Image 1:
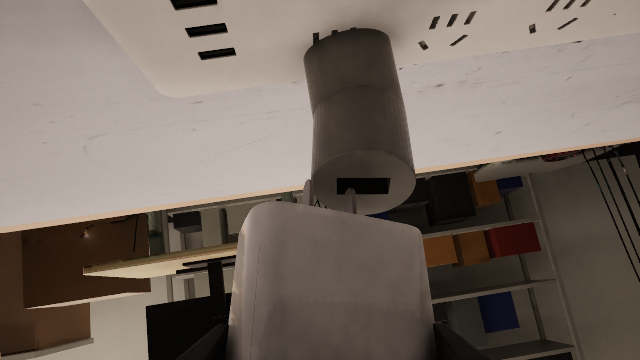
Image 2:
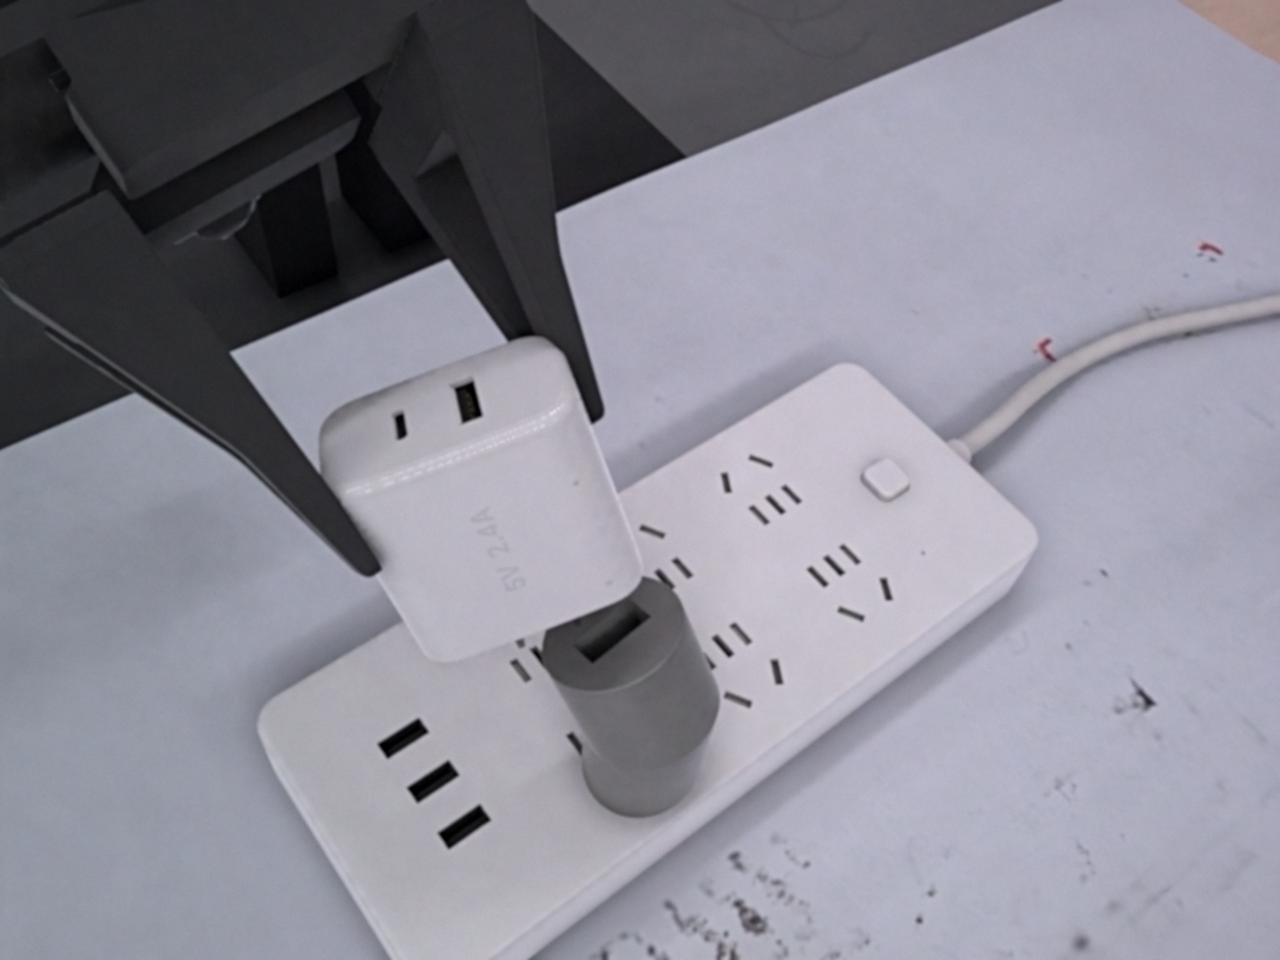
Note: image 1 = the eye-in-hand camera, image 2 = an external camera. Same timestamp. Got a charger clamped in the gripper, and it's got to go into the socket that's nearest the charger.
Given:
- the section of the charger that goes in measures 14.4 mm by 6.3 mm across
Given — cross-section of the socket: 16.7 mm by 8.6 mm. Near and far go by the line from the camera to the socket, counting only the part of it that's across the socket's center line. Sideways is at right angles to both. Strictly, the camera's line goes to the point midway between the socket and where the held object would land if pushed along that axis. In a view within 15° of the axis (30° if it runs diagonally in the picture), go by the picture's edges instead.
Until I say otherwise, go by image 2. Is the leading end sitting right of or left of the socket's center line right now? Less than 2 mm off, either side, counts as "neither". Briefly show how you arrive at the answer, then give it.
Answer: Leading end at (550, 632), socket at (611, 630)
Gap along the axis ≈ 4.6 mm
Pushed straight in, it lands at (557, 645)
Its miss has a component of 54.4 px left
Scale that way ≈ 4.57 px/mm
Offset = 54.4 / 4.57 = 11.9 mm
Final answer: left
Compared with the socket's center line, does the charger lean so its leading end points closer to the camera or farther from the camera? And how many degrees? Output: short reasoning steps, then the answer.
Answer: If it were straight, the charger would be seen about 47° from end-on
It's seen about 42° from end-on
Its tail end leans 47 - 42 = 5° closer to the camera, so its leading end points farther from the camera
Final answer: farther, 5°
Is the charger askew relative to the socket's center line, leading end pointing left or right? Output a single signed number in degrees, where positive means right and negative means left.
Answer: -2
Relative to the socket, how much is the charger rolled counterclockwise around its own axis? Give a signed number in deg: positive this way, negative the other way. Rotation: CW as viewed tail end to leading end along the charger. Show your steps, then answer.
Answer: Across its leading end, its midline runs from (519, 643) to (581, 620)
Matched to the socket, that would run from (523, 652) to (576, 612)
So it's rolled about 23° clockwise
Final answer: -23
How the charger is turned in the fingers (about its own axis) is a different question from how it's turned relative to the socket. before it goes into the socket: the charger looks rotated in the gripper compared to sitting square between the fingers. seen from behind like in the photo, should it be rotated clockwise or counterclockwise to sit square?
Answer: counterclockwise
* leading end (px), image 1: (328, 185)
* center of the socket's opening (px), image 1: (362, 186)
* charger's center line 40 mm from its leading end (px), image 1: (330, 321)
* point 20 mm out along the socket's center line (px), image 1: (365, 241)
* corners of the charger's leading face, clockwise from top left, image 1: (309, 175), (354, 185), (347, 194), (303, 185)
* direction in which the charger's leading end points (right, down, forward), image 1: [0.00, -0.83, 0.56]
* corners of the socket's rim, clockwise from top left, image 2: (571, 644), (629, 598), (651, 616), (592, 664)
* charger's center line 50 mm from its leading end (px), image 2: (471, 472)
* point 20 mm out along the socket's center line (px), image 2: (580, 569)
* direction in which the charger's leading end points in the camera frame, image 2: [0.25, 0.69, 0.68]
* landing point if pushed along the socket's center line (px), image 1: (329, 173)
